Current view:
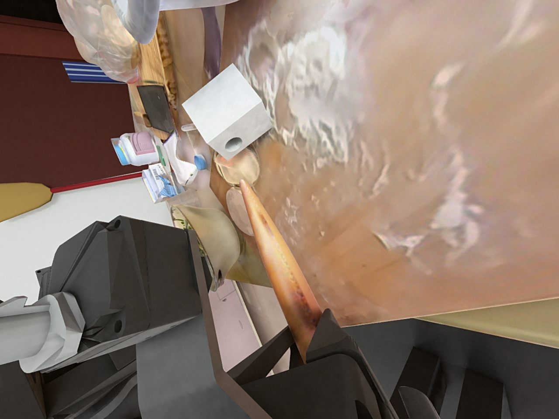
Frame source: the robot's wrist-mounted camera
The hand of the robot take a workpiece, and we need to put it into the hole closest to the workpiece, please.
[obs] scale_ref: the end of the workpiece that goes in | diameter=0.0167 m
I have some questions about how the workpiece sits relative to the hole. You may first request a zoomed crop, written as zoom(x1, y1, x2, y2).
zoom(170, 100, 310, 240)
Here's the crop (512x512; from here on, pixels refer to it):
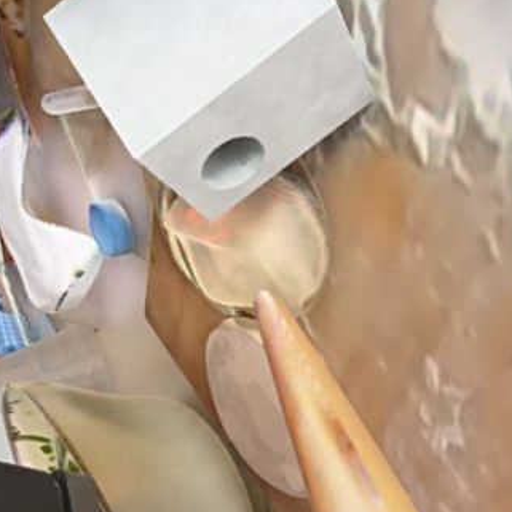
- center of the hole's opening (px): (233, 163)
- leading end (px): (262, 293)
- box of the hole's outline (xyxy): [201, 136, 264, 189]
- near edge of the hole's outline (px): (221, 144)
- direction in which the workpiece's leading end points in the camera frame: [-0.43, -0.88, 0.22]
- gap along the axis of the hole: 34.4 mm
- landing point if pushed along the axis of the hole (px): (191, 186)
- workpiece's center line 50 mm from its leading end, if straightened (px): (378, 469)
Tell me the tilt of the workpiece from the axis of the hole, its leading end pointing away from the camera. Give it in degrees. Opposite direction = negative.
-1
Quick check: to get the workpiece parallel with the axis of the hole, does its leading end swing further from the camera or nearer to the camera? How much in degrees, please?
further, 1°
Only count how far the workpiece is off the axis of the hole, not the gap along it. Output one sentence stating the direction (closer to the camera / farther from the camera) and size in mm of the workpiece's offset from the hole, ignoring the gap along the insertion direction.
The workpiece is 1.6 mm closer to the camera.
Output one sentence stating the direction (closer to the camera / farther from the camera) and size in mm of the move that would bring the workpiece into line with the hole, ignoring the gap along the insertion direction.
Move it 1.6 mm farther from the camera.
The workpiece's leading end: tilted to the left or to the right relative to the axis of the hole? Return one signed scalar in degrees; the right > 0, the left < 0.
8
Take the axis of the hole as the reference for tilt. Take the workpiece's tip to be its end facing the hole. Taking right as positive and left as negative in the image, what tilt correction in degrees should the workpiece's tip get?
-8°
